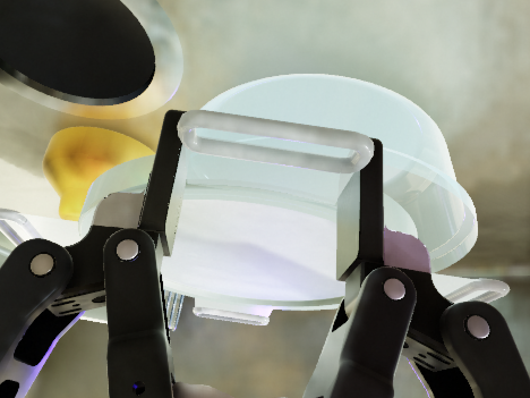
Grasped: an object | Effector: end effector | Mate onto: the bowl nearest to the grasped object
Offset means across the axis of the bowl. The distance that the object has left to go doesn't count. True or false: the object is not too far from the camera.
False
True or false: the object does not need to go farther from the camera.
True
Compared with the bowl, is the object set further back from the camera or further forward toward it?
Further back
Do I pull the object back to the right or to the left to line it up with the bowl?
right
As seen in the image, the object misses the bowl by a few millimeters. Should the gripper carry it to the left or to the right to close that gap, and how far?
To the right, 26.1 mm
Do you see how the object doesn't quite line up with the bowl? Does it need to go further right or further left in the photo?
It needs to go further right.
